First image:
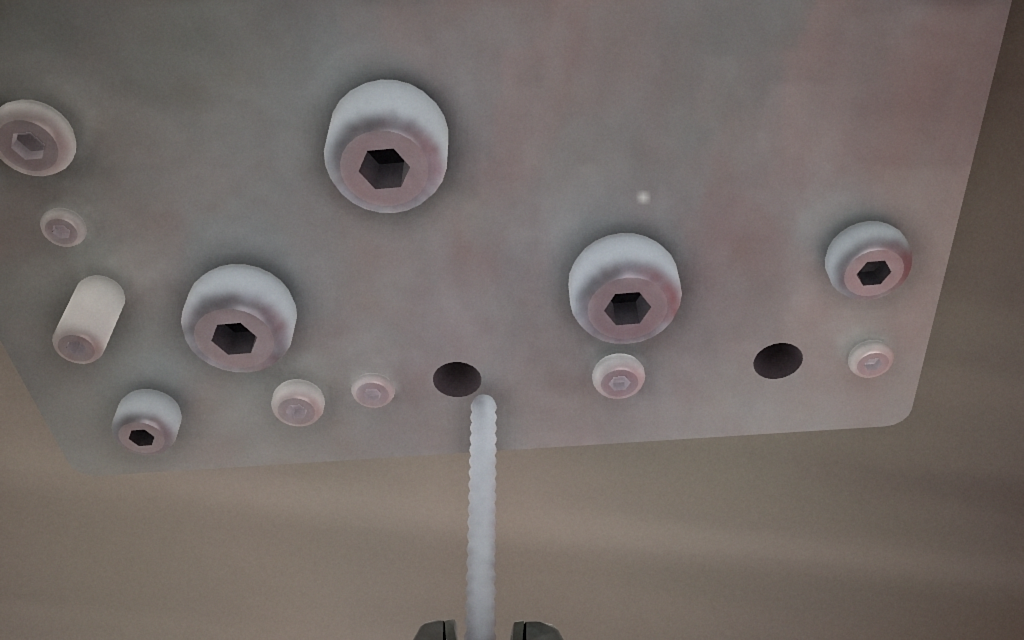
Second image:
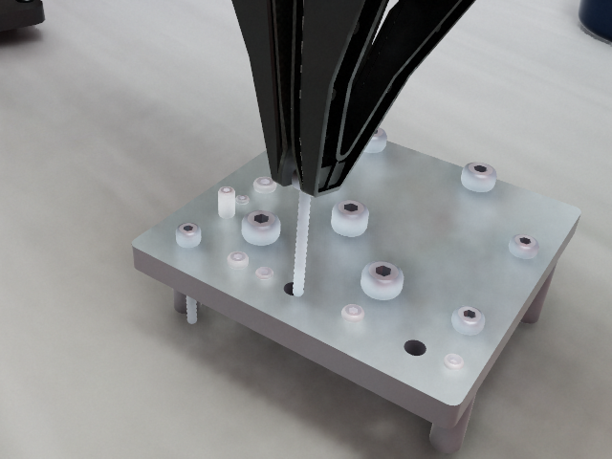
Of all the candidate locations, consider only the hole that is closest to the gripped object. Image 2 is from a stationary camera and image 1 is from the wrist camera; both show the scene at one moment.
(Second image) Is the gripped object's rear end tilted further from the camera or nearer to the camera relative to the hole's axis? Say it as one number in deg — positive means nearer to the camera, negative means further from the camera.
-1
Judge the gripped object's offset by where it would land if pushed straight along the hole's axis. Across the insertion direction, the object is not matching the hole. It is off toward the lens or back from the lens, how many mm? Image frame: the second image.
Toward the lens, 3.9 mm.
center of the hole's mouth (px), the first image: [457, 379]
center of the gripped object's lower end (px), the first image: [483, 402]
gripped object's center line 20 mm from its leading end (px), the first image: [481, 526]
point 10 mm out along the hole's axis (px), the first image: [455, 437]
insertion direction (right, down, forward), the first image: [-0.02, -0.65, 0.76]
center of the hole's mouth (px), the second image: [293, 288]
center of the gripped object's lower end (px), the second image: [297, 293]
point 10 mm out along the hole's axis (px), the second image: [295, 262]
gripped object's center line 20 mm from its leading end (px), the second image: [302, 237]
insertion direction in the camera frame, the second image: [-0.06, 0.81, 0.58]
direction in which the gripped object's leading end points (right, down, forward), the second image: [-0.06, 0.82, 0.57]
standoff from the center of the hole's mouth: 1.6 mm
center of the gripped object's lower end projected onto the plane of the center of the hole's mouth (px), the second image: [297, 297]
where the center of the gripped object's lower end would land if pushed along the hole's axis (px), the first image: [483, 393]
